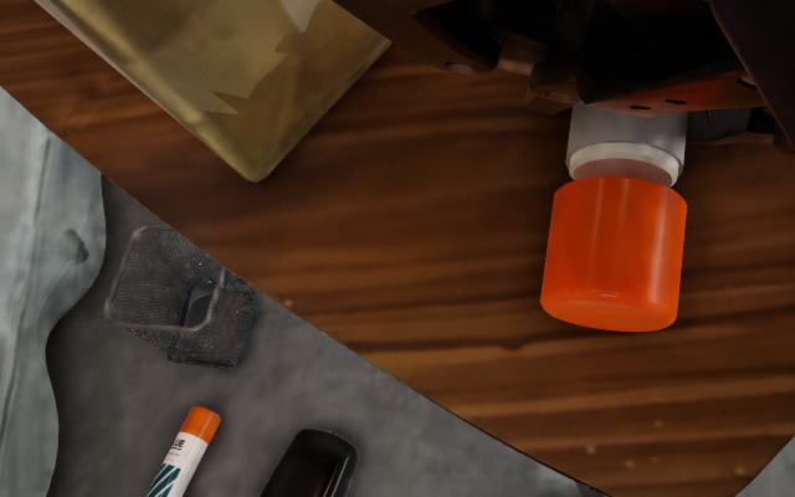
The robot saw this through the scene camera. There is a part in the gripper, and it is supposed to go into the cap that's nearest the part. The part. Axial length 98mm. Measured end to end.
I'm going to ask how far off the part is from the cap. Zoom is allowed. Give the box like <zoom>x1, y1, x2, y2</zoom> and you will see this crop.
<zoom>500, 80, 710, 290</zoom>
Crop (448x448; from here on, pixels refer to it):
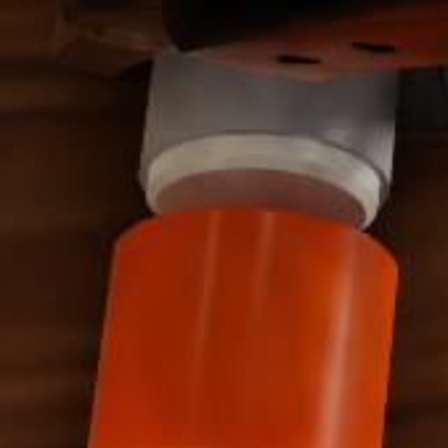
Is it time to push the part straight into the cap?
Yes. It's lined up and straight, so slide it straight in.
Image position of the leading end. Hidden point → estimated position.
(258, 214)
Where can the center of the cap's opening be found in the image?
(252, 261)
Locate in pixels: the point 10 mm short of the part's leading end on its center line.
(267, 124)
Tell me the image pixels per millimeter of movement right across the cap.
10.4
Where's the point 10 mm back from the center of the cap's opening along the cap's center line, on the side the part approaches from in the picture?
(262, 169)
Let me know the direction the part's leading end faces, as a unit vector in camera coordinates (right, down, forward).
[-0.18, 0.94, -0.29]
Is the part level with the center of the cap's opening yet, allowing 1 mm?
no
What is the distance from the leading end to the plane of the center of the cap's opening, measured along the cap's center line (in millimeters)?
5.1
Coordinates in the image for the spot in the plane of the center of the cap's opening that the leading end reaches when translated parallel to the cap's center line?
(253, 261)
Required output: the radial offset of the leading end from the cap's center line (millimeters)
0.1
